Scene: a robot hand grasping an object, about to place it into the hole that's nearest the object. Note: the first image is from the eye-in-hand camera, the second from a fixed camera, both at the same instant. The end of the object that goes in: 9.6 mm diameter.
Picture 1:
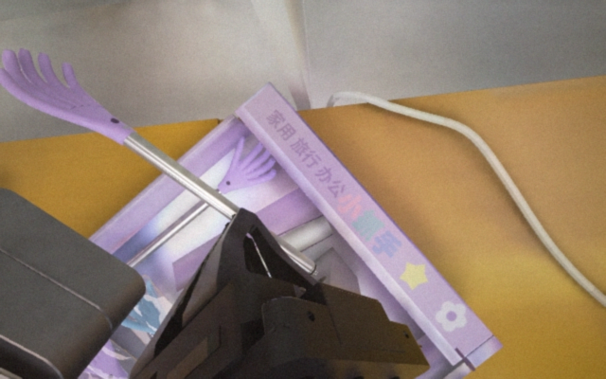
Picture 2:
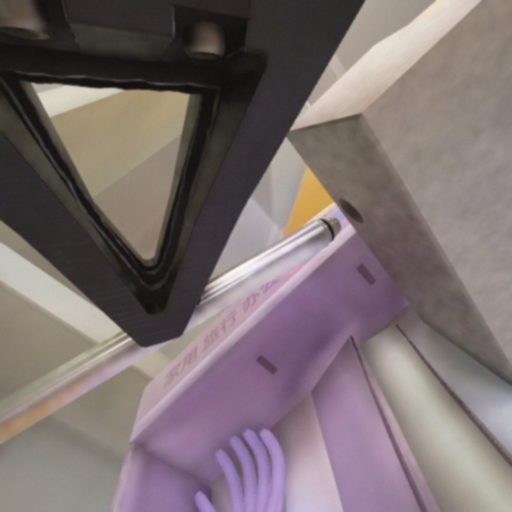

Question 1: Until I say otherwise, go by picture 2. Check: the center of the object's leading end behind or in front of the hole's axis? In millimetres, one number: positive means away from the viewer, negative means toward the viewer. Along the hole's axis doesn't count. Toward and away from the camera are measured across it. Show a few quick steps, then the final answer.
Picture 2: leading end at [337, 223], hole at [350, 211]
Picture 1: leading end at [317, 273], hole at [320, 281]
Let g be the gap along the axis, d the offset away from picture 2's camera, and s the offset downward in picture 2
s ≈ 0.0 mm
In picture 2 it looks 5.6 mm out along the axis: 0.97 g + 0.26 d = 5.6
In picture 1 it looks 2.1 mm across the axis (right is positive): 0.98 d - 0.21 s = 2.1
Solving: g = 5.2 mm, d = 2.1 mm
Answer: 2.1
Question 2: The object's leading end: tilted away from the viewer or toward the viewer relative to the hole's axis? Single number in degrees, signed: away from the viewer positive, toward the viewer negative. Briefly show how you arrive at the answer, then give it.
If it were straight, the object would be seen about 78° from end-on
It's seen about 61° from end-on
Its rear end leans 78 - 61 = 17° toward the viewer, so its leading end points away from the viewer
Answer: 17
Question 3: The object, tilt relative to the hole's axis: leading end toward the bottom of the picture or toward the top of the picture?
down
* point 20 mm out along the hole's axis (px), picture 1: [301, 258]
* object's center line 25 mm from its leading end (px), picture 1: [289, 253]
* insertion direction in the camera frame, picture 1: [0.63, 0.78, -0.06]
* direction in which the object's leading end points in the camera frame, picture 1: [0.76, 0.60, 0.23]
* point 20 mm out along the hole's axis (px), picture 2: [304, 253]
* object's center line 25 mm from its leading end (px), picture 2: [274, 260]
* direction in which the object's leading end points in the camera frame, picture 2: [0.85, -0.49, 0.21]
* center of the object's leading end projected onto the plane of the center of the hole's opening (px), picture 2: [349, 212]
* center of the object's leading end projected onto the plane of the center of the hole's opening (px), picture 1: [322, 279]
